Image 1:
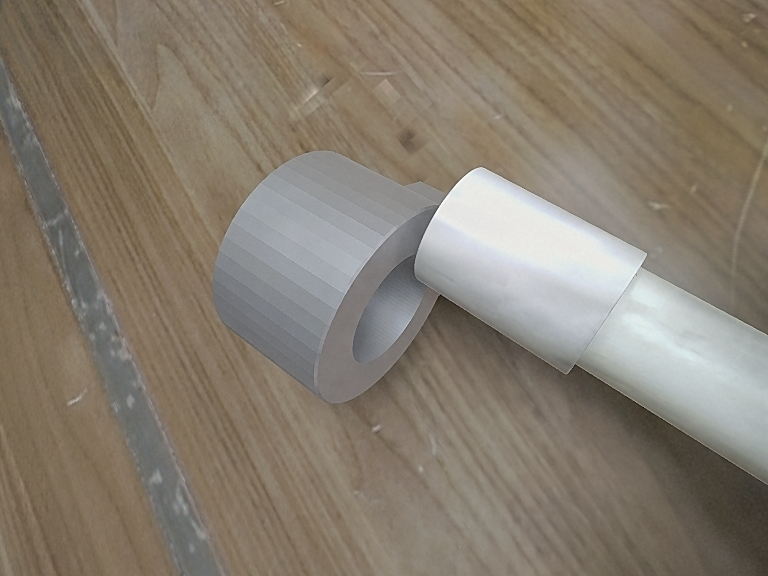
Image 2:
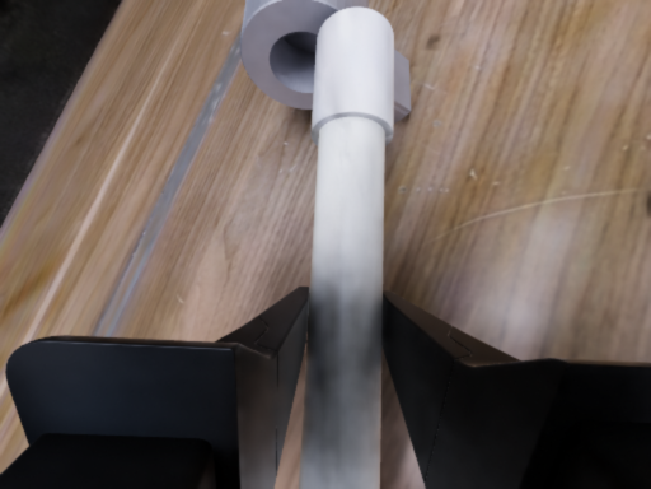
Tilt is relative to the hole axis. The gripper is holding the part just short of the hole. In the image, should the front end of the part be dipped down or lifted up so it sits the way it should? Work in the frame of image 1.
down
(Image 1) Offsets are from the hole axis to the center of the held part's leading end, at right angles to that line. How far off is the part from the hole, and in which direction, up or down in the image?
27.4 mm up
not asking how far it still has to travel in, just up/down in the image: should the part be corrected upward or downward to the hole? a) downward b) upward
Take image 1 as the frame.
a
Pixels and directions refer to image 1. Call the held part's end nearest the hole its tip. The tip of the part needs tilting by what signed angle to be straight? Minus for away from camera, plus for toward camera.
-3°
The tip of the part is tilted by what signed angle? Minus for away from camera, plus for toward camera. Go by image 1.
+3°
